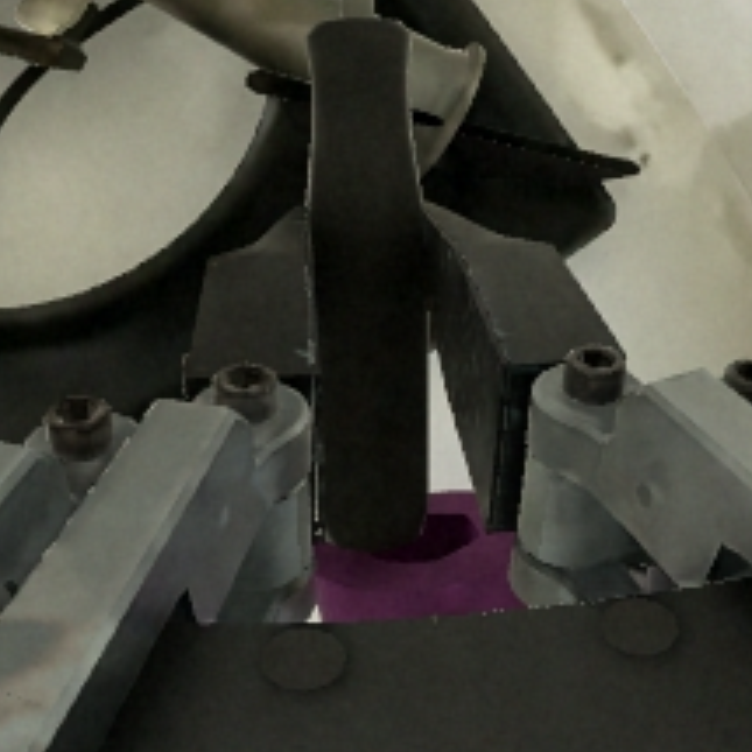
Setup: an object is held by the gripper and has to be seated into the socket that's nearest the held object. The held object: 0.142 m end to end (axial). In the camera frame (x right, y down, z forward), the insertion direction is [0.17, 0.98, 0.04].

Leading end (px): [371, 537]
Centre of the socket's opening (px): [422, 536]
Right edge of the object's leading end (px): [422, 534]
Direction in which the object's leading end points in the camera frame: [0.03, 1.00, 0.06]
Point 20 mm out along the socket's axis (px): [404, 424]
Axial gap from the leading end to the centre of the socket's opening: 2.9 mm
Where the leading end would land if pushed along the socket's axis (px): [374, 552]
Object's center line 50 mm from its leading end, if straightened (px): [318, 230]
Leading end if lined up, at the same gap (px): [419, 521]
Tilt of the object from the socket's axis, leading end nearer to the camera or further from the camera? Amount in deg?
Further, 1°
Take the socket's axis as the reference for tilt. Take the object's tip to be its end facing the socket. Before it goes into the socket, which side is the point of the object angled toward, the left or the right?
It's angled toward the left.
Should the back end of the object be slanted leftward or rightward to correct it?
It should be slanted leftward.
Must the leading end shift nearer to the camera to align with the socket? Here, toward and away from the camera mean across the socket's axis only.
No
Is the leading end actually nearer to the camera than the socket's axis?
Yes
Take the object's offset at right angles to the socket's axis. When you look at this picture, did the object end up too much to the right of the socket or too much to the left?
left
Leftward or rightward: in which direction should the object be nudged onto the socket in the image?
Rightward
